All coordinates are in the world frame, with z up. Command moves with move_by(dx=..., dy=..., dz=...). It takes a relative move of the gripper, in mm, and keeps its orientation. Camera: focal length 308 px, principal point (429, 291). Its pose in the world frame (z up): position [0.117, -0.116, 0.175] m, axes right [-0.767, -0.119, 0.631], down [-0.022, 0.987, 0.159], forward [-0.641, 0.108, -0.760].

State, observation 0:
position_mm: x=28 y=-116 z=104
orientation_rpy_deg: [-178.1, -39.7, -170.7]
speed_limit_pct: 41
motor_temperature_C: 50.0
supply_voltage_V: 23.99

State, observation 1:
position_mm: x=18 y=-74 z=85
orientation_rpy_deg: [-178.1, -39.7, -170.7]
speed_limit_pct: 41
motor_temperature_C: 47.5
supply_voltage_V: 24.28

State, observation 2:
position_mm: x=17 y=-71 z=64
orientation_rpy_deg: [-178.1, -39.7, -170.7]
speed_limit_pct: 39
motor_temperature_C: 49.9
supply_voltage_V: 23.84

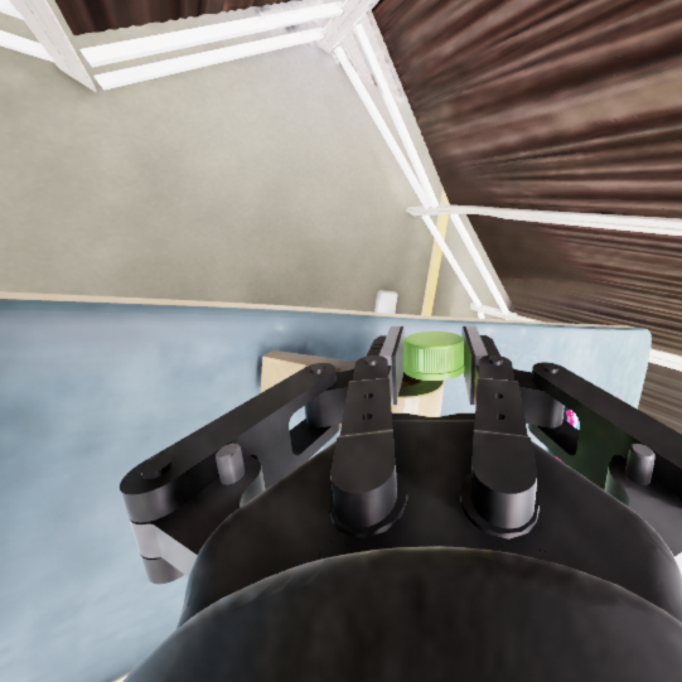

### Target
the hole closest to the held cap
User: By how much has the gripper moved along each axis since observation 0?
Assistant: x=-11 y=45 z=-40
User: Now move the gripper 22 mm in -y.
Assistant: move_by(dx=0, dy=-22, dz=0)
